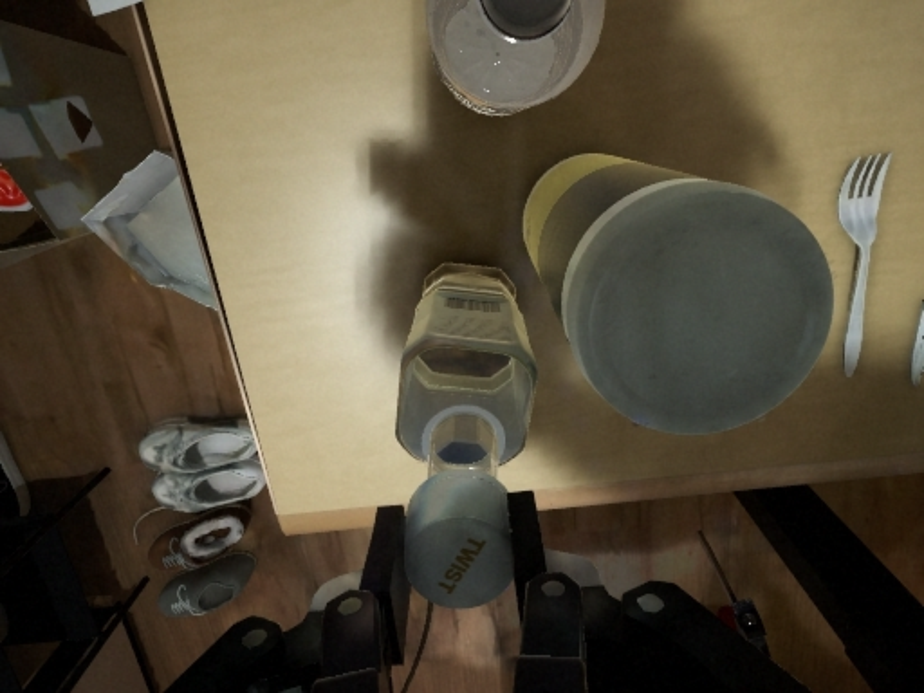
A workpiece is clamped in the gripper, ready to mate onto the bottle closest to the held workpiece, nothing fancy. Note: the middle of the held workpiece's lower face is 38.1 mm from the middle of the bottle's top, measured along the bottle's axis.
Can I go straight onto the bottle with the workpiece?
No. Move the workpiece 7.6 mm away from the viewer. Then push it straight on.
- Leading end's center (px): [460, 516]
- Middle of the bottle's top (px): [462, 470]
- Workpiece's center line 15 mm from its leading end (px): [460, 549]
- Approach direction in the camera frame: [0.01, -0.34, 0.94]
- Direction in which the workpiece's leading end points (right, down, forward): [0.01, -0.32, 0.95]
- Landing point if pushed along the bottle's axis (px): [462, 451]
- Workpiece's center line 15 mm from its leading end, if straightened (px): [460, 549]
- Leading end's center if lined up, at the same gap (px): [461, 538]
